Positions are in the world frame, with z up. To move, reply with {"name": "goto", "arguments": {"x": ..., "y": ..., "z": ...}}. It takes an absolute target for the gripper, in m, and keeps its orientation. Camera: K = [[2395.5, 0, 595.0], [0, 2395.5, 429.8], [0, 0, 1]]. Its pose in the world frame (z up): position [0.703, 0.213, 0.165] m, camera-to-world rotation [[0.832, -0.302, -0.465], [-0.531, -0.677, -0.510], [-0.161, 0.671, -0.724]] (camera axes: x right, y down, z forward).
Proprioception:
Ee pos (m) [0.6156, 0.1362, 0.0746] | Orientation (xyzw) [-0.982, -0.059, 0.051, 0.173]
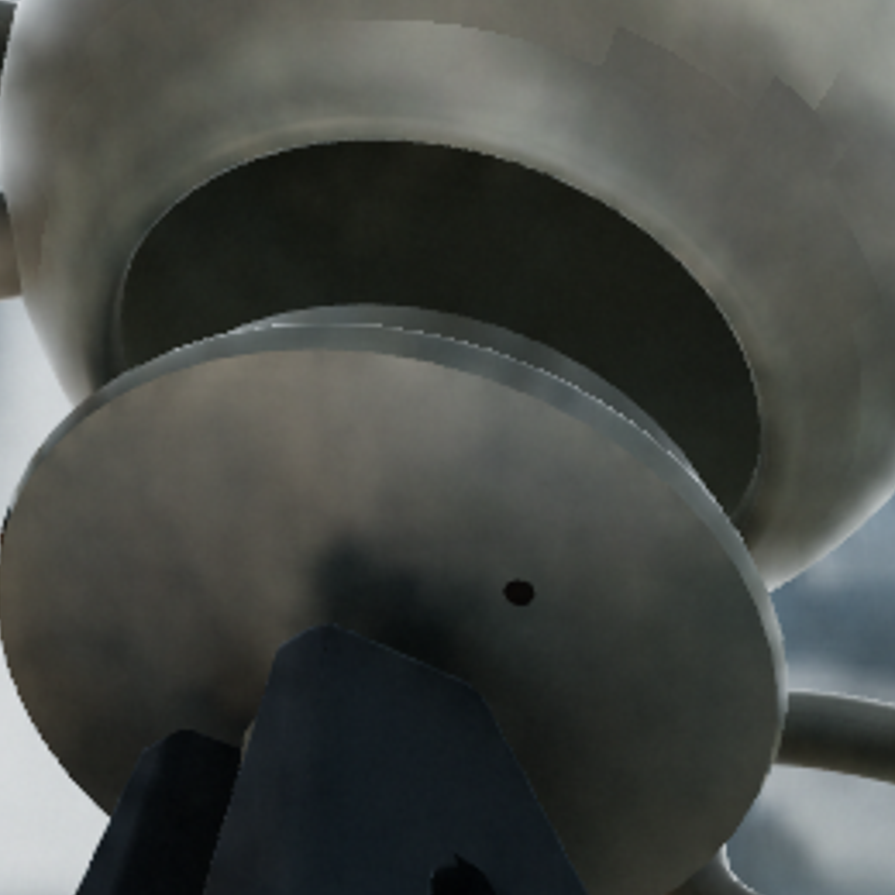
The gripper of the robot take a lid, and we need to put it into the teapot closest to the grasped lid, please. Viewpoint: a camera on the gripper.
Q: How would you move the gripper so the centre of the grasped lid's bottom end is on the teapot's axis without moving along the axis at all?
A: {"name": "goto", "arguments": {"x": 0.6168, "y": 0.1403, "z": 0.0746}}

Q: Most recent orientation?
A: [-0.982, -0.059, 0.051, 0.173]

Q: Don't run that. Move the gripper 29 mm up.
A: {"name": "goto", "arguments": {"x": 0.6156, "y": 0.1362, "z": 0.1036}}
